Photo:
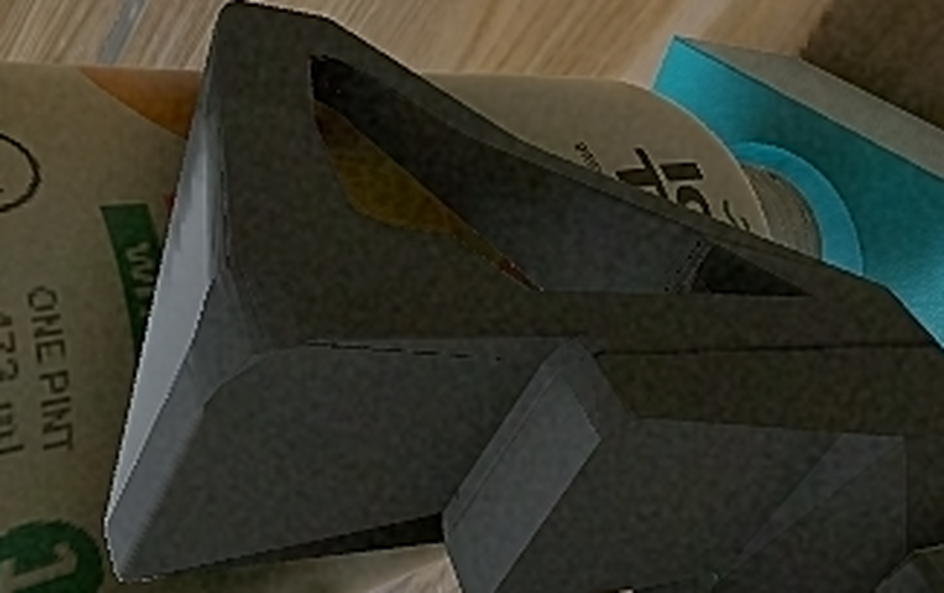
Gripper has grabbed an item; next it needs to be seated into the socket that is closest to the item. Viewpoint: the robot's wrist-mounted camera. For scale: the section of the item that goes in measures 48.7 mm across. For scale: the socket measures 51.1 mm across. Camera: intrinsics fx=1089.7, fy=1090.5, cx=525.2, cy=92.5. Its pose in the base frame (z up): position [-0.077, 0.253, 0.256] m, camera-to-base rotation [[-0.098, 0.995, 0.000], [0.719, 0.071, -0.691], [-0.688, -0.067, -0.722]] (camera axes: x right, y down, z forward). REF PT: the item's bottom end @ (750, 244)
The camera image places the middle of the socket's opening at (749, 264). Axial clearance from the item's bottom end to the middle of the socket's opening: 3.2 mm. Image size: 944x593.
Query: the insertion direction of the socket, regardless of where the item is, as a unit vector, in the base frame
[0.00, 0.00, -1.00]
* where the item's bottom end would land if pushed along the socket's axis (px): (758, 243)
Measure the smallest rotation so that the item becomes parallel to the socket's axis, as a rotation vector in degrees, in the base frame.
[2, -3, 0]
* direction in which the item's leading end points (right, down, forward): [0.67, 0.01, 0.75]
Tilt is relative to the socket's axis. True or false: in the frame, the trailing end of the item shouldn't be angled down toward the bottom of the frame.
True
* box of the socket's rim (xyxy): [651, 143, 862, 388]
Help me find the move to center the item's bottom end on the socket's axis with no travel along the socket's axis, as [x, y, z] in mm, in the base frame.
[4.7, -1.8, 0.0]
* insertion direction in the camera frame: [0.69, 0.07, 0.72]
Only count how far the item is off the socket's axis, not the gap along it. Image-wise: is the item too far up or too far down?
Too far up
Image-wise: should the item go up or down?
Down
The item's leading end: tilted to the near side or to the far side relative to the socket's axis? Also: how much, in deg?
1° to the far side
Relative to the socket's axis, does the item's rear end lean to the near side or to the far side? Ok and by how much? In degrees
1° to the near side
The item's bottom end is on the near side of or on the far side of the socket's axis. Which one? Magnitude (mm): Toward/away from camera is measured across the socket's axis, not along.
2.8 mm to the near side
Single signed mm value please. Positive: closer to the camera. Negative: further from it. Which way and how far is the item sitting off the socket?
2.8
